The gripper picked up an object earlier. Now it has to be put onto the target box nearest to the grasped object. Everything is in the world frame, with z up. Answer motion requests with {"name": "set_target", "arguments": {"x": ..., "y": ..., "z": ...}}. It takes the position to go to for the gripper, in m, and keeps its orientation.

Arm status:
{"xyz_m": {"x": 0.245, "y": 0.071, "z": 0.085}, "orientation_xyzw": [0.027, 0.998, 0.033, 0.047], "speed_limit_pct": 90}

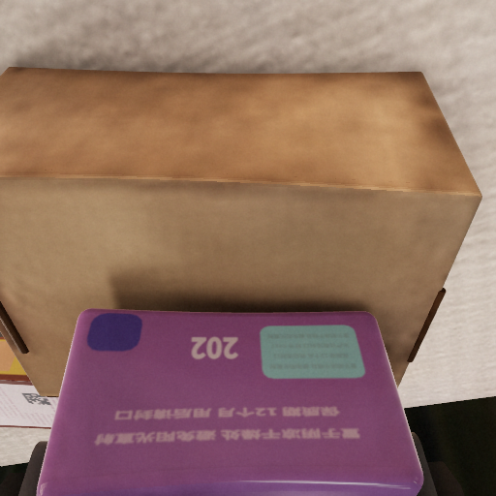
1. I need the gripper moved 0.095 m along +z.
{"name": "set_target", "arguments": {"x": 0.245, "y": 0.071, "z": 0.180}}
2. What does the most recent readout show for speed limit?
90%
